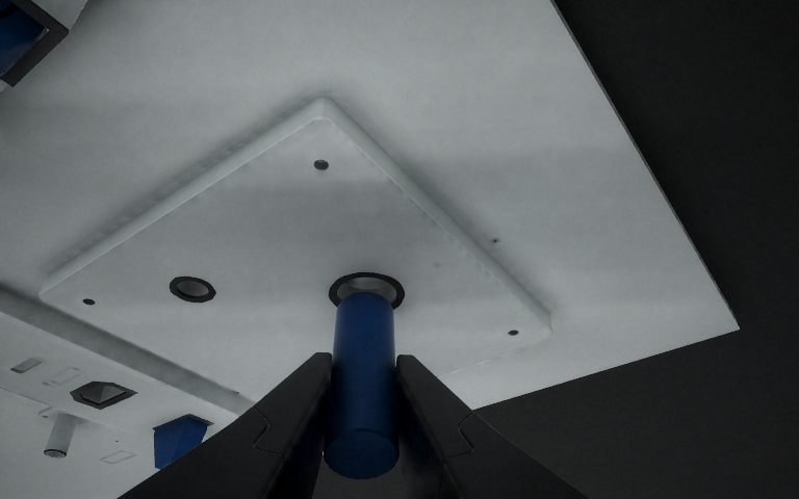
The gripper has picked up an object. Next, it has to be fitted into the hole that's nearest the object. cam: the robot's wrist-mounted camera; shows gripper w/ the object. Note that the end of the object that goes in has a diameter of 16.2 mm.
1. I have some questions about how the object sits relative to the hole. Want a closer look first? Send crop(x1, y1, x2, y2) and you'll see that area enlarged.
crop(230, 209, 520, 499)
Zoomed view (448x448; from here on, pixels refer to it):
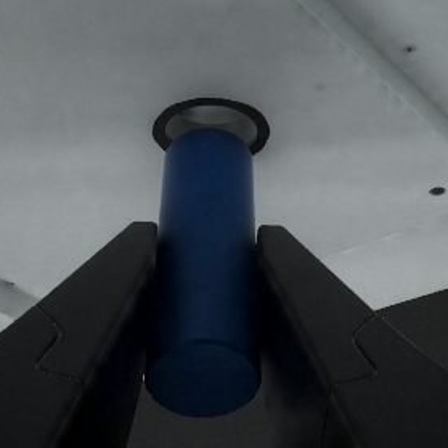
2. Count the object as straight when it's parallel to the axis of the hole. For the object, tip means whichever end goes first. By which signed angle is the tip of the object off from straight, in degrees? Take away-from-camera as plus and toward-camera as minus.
+19.7°
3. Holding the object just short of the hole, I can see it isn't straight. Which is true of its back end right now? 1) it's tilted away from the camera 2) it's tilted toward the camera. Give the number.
2
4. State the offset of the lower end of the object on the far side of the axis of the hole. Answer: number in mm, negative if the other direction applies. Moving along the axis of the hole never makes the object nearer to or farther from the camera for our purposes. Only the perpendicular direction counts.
0.2
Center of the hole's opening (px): (211,132)
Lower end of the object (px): (208,161)
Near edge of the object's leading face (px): (209,125)
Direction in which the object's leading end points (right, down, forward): [-0.03, -0.53, 0.85]
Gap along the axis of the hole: 6.4 mm
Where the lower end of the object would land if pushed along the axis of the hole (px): (209,132)
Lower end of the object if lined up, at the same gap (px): (210,161)
